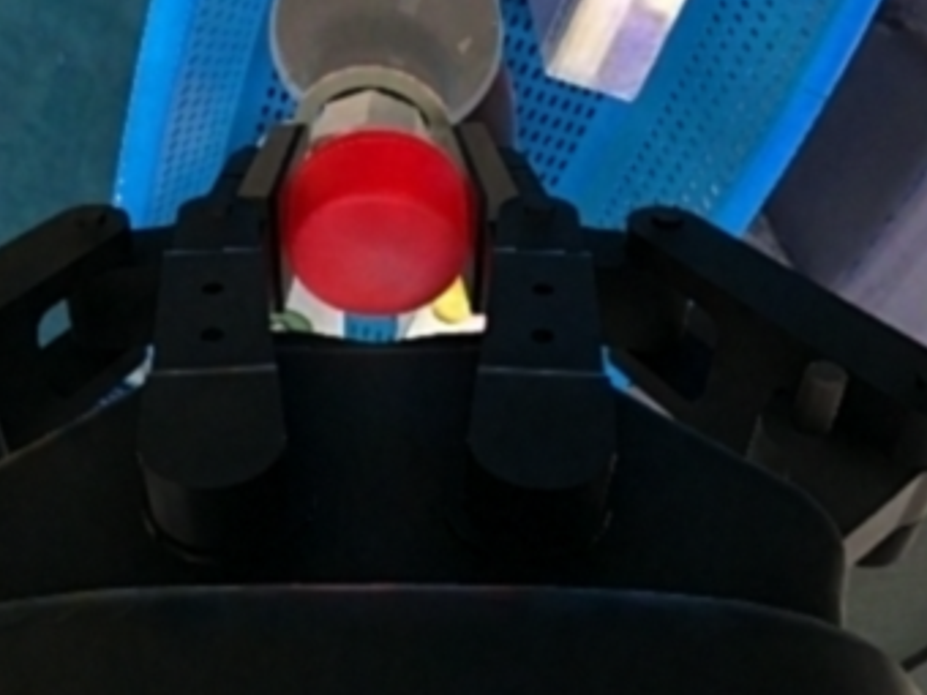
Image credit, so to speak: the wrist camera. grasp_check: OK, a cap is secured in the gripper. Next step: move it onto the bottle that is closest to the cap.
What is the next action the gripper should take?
Tilt the cap's back end 4° left, pivoting on its leading end. Move the cap 3 mm left and 4 mm farther from the camera. Then slide it straight on.
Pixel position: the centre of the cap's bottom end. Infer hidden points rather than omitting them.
[377, 200]
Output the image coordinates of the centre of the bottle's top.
[365, 178]
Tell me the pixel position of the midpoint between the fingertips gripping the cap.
[377, 181]
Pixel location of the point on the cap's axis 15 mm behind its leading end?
[377, 257]
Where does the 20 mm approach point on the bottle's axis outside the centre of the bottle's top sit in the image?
[356, 247]
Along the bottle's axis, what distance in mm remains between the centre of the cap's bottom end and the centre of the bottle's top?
11 mm
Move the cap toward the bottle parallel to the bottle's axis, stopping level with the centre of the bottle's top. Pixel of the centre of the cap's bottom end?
[381, 165]
